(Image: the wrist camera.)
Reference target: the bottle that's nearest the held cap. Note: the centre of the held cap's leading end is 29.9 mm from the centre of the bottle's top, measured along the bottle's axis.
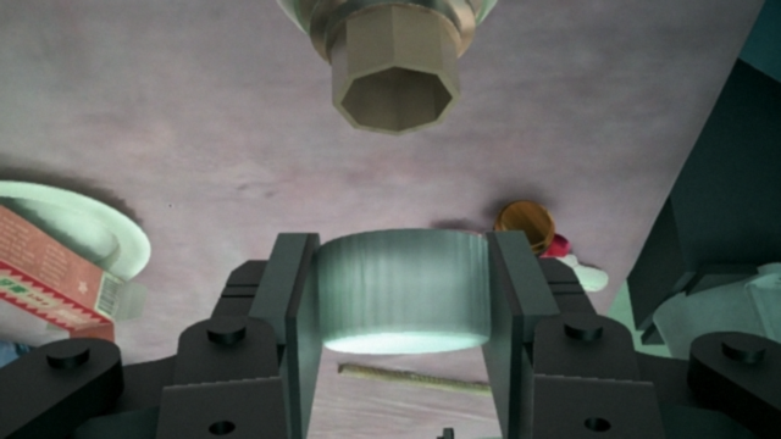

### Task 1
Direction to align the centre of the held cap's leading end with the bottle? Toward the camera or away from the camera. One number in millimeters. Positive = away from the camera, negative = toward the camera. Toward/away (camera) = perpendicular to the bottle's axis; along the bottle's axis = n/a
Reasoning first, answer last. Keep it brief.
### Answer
Leading end at (403, 248), bottle at (396, 101)
Gap along the axis ≈ 29.9 mm
Pushed straight on, it lands at (395, 101)
Its miss has a component of 0.5 px away from the camera
Scale that way ≈ 3.16 px/mm
Offset = 0.5 / 3.16 = 0.2 mm
Answer: -0.2
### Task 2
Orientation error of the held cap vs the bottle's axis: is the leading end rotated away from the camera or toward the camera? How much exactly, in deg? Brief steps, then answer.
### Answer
If it were straight, the held cap would be seen about 64° from end-on
It's seen about 78° from end-on
Its back end leans 78 - 64 = 14° away from the camera, so its leading end points toward the camera
Answer: toward, 14°
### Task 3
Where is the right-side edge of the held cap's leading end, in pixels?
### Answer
(488, 244)
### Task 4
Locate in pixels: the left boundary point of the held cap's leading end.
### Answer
(317, 251)
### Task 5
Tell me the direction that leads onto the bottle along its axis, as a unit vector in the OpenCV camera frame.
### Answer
[-0.04, -0.88, 0.47]
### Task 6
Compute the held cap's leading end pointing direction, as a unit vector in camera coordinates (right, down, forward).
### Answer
[-0.03, -0.97, 0.25]
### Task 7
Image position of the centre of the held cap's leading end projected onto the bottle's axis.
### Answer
(404, 247)
